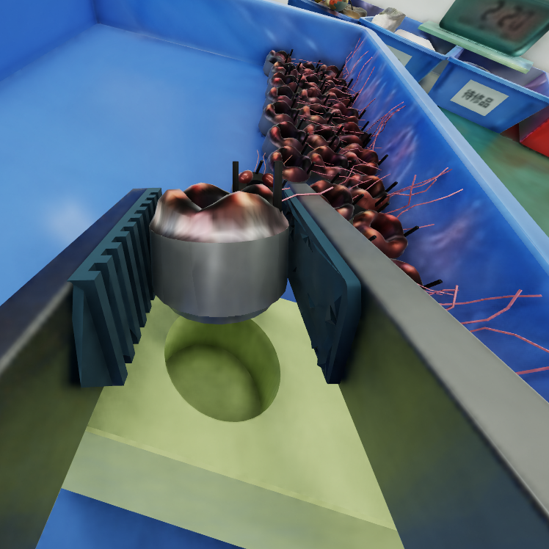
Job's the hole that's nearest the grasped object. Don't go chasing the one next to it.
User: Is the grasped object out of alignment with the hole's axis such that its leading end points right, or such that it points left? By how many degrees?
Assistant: Right, 17°
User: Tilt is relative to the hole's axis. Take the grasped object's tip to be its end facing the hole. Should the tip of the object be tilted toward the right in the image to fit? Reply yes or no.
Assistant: no
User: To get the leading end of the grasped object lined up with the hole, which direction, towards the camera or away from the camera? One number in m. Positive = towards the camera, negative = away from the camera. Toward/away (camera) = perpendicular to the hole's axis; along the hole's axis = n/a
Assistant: -0.004
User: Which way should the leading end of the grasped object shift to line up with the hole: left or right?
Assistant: Right
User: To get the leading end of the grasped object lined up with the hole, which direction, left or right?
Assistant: Right
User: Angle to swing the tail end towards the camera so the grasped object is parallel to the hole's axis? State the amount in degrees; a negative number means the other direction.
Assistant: 6
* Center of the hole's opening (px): (223, 350)
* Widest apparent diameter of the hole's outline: 127 px
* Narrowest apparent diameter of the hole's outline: 104 px
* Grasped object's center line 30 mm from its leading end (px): (218, 179)
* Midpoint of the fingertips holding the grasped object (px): (220, 221)
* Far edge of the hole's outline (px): (234, 309)
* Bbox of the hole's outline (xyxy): [164, 305, 280, 422]
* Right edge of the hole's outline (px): (280, 375)
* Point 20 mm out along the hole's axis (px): (240, 301)
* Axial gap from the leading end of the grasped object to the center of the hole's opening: 0.025 m
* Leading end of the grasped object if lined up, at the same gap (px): (245, 287)
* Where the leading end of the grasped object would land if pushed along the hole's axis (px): (199, 353)
